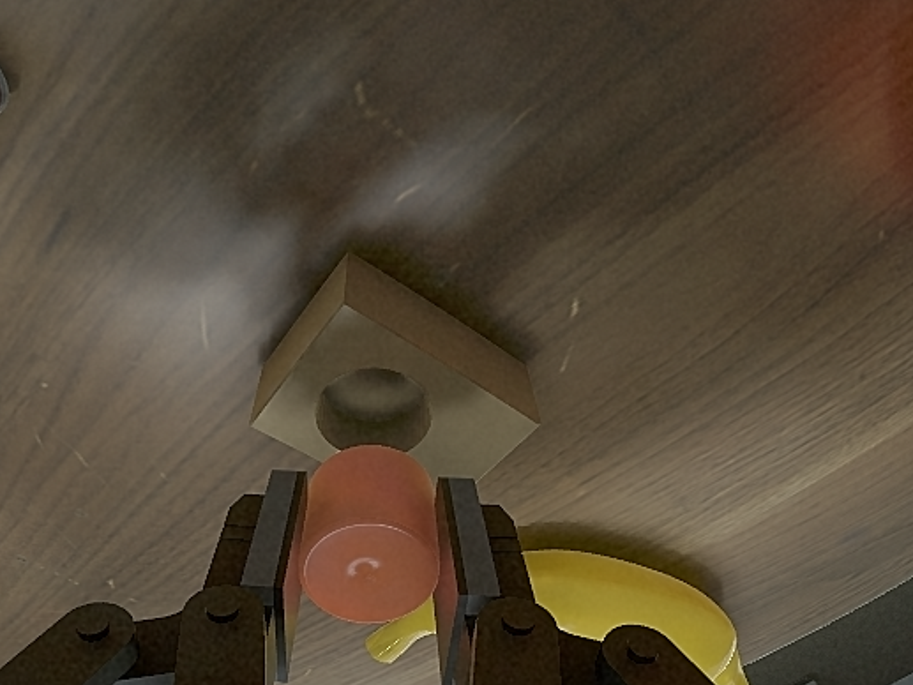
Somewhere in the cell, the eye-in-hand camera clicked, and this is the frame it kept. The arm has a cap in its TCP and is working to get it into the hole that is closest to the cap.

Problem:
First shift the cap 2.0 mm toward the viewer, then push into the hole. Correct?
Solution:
Not yet. Swing the cap's rear end 11° away from the viewer, pivoting on its leading end. Then make that move, and slide it straight in.
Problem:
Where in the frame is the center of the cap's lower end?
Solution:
x=371, y=499
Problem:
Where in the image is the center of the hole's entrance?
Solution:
x=373, y=416
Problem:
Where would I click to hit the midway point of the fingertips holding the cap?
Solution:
x=370, y=531
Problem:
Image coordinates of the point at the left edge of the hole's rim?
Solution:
x=314, y=414
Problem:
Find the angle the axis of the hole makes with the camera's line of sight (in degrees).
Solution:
39°
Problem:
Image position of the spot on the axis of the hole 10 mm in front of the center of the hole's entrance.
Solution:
x=372, y=443
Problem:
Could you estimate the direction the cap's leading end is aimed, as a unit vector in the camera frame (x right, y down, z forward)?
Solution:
[0.07, -0.52, 0.85]
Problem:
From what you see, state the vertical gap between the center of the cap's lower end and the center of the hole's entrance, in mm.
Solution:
25.9 mm
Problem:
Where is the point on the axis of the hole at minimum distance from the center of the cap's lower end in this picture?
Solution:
x=371, y=493
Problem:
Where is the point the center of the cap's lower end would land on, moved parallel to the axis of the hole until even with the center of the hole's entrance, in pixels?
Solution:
x=373, y=422
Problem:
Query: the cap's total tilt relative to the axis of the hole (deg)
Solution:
11°
